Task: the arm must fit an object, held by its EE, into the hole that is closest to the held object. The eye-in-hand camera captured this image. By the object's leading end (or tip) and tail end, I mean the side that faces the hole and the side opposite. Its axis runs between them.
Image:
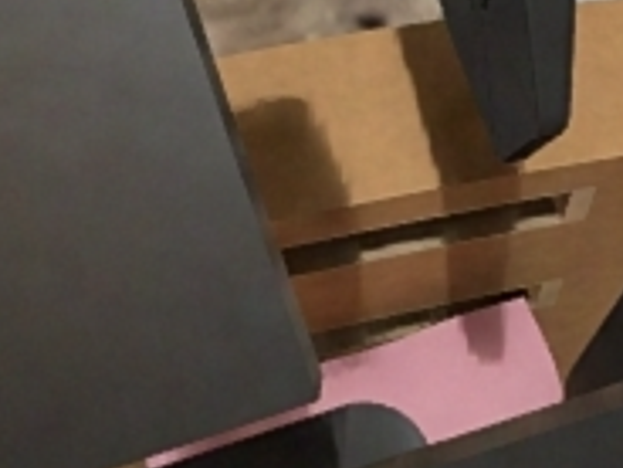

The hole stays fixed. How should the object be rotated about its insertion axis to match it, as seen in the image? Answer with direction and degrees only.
clockwise 14 degrees
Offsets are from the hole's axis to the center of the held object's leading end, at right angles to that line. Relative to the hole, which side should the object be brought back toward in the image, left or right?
Right
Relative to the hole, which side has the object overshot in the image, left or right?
Left
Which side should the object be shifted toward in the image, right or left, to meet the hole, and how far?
Right, 1.7 mm
